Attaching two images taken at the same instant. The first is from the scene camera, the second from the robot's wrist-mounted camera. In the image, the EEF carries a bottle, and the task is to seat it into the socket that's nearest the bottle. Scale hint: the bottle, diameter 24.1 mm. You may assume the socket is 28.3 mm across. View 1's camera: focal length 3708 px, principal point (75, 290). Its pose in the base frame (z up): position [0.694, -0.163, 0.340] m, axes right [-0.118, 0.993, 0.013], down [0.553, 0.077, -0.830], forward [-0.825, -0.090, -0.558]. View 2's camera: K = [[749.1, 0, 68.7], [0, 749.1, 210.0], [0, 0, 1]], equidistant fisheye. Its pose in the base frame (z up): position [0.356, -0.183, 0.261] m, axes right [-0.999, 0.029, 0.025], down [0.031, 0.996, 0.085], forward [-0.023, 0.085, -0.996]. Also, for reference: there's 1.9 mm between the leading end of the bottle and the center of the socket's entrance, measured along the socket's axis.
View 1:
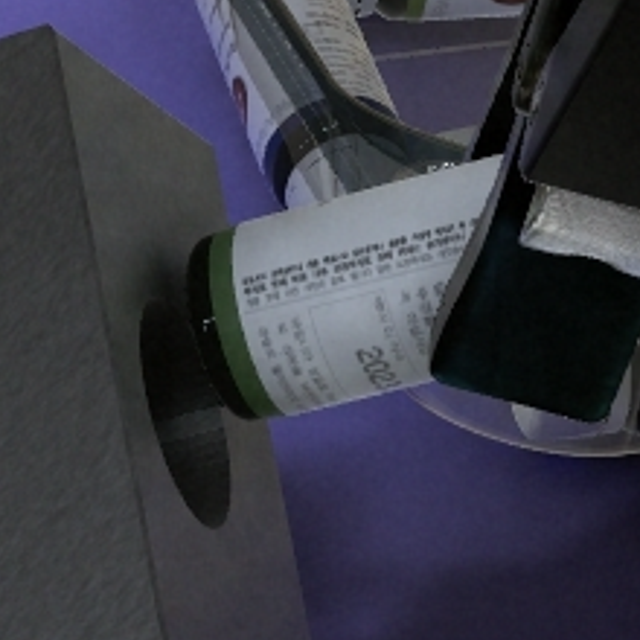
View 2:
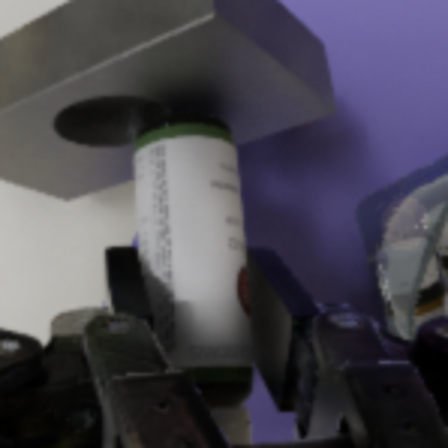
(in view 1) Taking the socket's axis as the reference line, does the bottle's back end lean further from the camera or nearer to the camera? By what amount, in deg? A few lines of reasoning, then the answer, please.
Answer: Leading end at (214, 332)
20 mm back along its center line: (370, 292)
If it were straight, that would be at (370, 289)
The difference has a component of 0.4 px nearer to the camera
At about 1.94 px/mm, that's 0.4 / 1.94 = 0.2 mm
Its back end leans asin(0.2 / 20) = 1° that way, so its leading end points further from the camera
So: Nearer, 1 degree
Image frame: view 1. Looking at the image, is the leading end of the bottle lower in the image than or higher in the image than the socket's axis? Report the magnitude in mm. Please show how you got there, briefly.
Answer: Leading end at (214, 332), socket at (186, 412)
Gap along the axis ≈ 1.9 mm
Pushed straight in, it lands at (200, 336)
Its miss has a component of 69.9 px toward the top of the picture
Scale that way ≈ 8.38 px/mm
Offset = 69.9 / 8.38 = 8.3 mm
So: Higher, 8.3 mm
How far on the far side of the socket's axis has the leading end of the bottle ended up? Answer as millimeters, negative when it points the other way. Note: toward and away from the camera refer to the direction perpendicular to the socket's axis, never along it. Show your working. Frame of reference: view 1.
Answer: View 1: leading end at (214, 332), socket at (186, 412)
View 2: leading end at (183, 129), socket at (113, 123)
Let g be the gap along the axis, d the offset away from view 1's camera, and s the offset downward in view 1
s ≈ -8.3 mm
In view 1 it looks 5.9 mm out along the axis: 0.96 g + 0.28 d = 5.9
In view 2 it looks 16.5 mm across the axis (right is positive): 0.8 d - 0.6 s = 16.5
Solving: g = 1.9 mm, d = 14.4 mm
So: 14.4
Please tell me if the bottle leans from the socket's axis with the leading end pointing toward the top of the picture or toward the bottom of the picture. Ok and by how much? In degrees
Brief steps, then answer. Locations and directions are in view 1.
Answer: Leading end at (214, 332)
20 mm back along its center line: (370, 292)
If it were straight, that would be at (370, 289)
The difference has a component of 3.3 px toward the bottom of the picture
At about 8.37 px/mm, that's 3.3 / 8.37 = 0.4 mm
Its back end leans asin(0.4 / 20) = 1° that way, so its leading end points toward the top of the picture
So: Up, 1 degree
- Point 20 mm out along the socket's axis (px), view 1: (346, 369)
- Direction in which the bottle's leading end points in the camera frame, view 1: [-0.92, 0.24, 0.31]
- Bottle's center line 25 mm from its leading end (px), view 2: (190, 231)
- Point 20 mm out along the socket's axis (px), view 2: (118, 203)
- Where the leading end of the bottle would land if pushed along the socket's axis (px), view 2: (182, 122)
